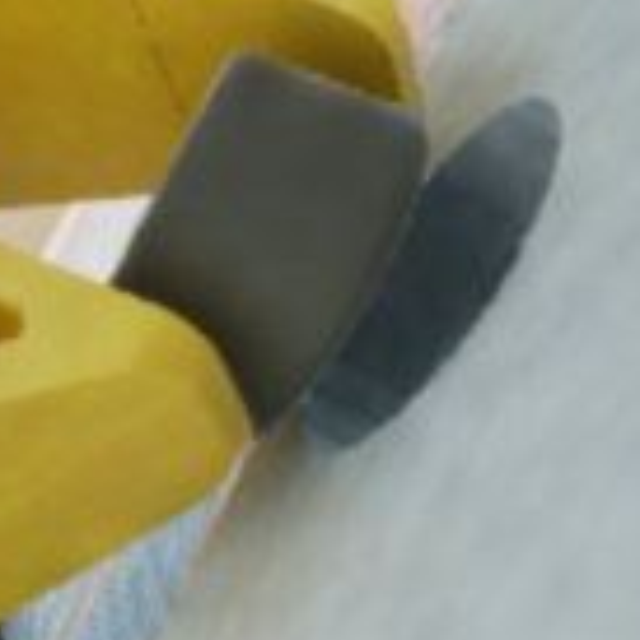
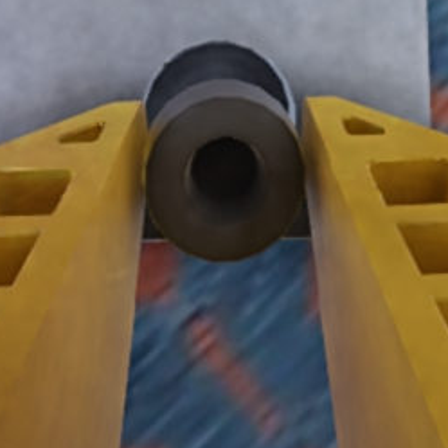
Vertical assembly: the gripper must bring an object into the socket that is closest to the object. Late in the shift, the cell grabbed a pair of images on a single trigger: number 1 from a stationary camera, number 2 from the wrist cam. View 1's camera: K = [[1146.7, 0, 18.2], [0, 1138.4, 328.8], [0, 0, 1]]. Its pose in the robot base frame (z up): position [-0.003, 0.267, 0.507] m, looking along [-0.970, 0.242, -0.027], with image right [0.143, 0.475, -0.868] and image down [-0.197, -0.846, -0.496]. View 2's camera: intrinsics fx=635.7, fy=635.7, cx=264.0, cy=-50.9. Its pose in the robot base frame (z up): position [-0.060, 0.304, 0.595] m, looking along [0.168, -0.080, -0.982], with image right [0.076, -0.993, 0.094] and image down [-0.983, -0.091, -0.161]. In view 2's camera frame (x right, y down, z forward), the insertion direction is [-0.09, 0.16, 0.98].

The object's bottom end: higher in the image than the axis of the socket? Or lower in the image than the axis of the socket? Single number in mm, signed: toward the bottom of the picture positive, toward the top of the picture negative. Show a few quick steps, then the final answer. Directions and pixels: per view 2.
Leading end at (222, 157), socket at (218, 119)
Gap along the axis ≈ 3.0 mm
Pushed straight in, it lands at (221, 154)
Its miss has a component of 35.6 px toward the bottom of the picture
Scale that way ≈ 6.15 px/mm
Offset = 35.6 / 6.15 = 5.8 mm
Answer: 5.8
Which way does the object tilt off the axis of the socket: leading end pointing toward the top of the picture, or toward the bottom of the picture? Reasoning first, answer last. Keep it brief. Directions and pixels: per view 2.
Leading end at (222, 157)
10 mm back along its center line: (225, 173)
If it were straight, that would be at (224, 168)
The difference has a component of 5.1 px toward the bottom of the picture
At about 7.08 px/mm, that's 5.1 / 7.08 = 0.7 mm
Its rear end leans asin(0.7 / 10) = 4° that way, so its leading end points toward the top of the picture
Answer: Up
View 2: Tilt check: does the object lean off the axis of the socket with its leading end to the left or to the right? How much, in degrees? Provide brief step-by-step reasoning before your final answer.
Leading end at (222, 157)
10 mm back along its center line: (225, 173)
If it were straight, that would be at (224, 168)
The difference has a component of 0.9 px to the right
At about 6.8 px/mm, that's 0.9 / 6.8 = 0.1 mm
Its rear end leans asin(0.1 / 10) = 1° that way, so its leading end points to the left
Answer: Left, 1°
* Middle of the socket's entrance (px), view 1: (418, 276)
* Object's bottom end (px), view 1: (335, 287)
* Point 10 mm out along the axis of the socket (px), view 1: (285, 199)
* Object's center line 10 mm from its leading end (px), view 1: (206, 221)
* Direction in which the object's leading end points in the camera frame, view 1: [0.88, 0.46, -0.04]
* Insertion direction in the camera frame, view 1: [0.87, 0.50, 0.03]
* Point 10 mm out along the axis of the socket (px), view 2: (220, 125)
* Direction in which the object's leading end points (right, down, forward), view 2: [-0.11, 0.09, 0.99]
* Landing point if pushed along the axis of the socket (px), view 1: (373, 308)
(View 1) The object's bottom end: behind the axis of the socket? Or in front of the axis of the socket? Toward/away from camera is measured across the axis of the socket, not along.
Behind
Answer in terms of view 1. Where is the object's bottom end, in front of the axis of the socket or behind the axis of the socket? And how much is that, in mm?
Behind, 4.8 mm
